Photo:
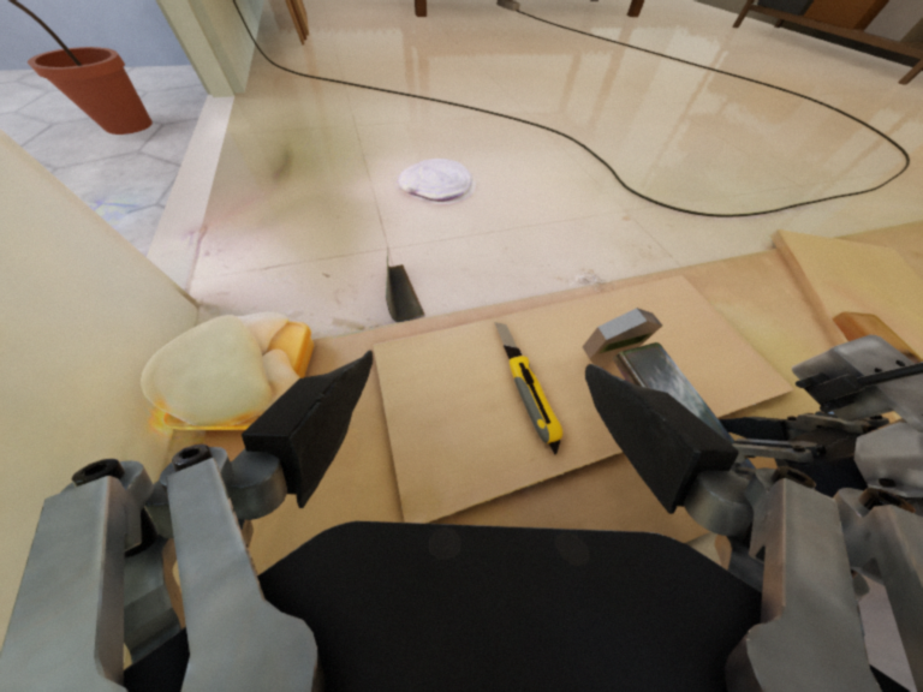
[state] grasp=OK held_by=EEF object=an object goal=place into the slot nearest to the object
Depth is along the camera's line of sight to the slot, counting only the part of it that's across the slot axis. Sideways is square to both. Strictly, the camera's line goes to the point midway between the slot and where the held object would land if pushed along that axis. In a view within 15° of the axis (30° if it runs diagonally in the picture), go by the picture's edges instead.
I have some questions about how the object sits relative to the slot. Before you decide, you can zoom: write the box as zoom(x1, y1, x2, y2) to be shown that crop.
zoom(560, 310, 690, 440)
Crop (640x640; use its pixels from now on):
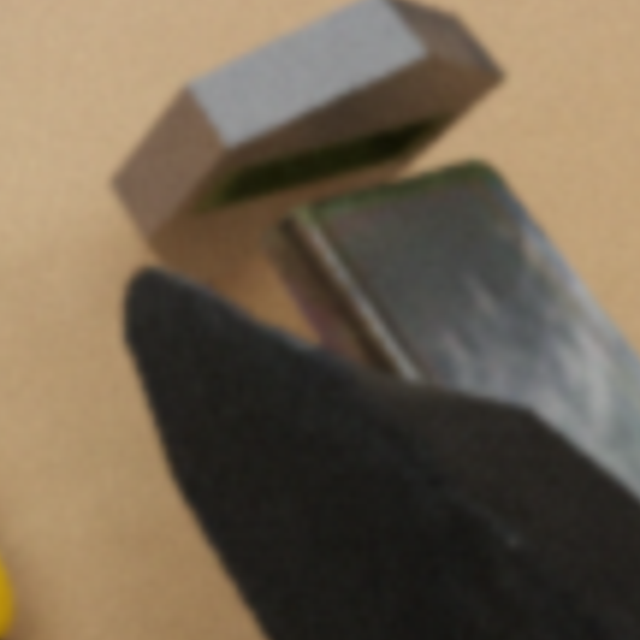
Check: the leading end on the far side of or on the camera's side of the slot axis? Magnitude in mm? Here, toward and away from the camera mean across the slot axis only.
Unclear from this view: probably between 13 mm to the camera's side and 9 mm to the far side. I'd look again from closer, or from another side.
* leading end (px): x=368, y=197
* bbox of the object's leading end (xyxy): [256, 154, 481, 239]
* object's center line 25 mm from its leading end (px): x=429, y=282
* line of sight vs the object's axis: 76°
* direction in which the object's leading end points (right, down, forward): [-0.30, -0.83, 0.48]
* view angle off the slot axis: 73°
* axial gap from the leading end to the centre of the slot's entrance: 15 mm
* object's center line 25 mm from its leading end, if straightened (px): x=429, y=281
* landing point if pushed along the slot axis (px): x=335, y=150
